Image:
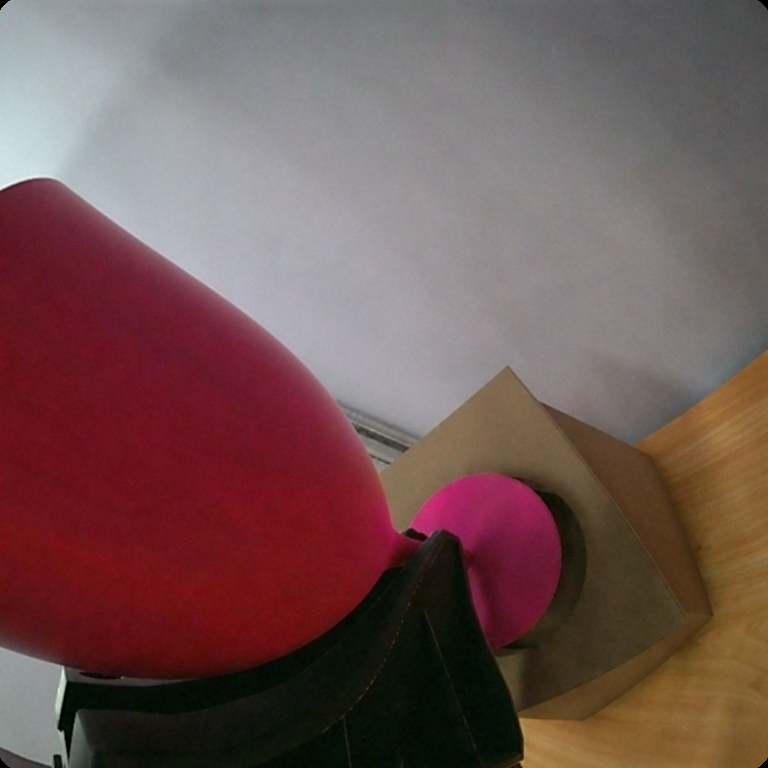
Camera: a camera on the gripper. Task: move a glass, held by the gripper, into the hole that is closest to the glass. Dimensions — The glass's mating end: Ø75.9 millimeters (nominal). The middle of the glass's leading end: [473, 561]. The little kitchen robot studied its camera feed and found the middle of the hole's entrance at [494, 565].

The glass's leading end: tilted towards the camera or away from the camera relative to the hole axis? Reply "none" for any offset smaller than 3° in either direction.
none

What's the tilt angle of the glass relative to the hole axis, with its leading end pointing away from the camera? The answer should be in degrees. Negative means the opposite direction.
-1

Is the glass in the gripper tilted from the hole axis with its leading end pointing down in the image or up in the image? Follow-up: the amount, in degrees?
1° up

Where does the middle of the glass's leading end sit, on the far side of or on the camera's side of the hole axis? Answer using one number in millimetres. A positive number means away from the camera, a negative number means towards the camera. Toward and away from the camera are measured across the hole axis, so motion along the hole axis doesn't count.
5.0

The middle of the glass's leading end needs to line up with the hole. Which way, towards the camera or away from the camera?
towards

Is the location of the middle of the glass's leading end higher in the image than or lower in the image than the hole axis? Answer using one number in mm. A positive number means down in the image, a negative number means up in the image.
-0.3

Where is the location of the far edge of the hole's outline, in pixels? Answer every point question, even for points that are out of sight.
[421, 552]

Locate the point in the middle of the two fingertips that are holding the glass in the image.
[417, 531]

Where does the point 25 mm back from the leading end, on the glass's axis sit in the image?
[438, 556]

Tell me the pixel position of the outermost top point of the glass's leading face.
[488, 474]

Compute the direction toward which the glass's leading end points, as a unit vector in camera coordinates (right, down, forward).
[0.68, 0.43, 0.59]

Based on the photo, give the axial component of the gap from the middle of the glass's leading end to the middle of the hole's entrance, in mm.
10.4

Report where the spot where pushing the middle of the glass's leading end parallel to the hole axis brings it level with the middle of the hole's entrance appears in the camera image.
[484, 563]

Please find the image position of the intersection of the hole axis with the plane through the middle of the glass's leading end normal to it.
[483, 564]
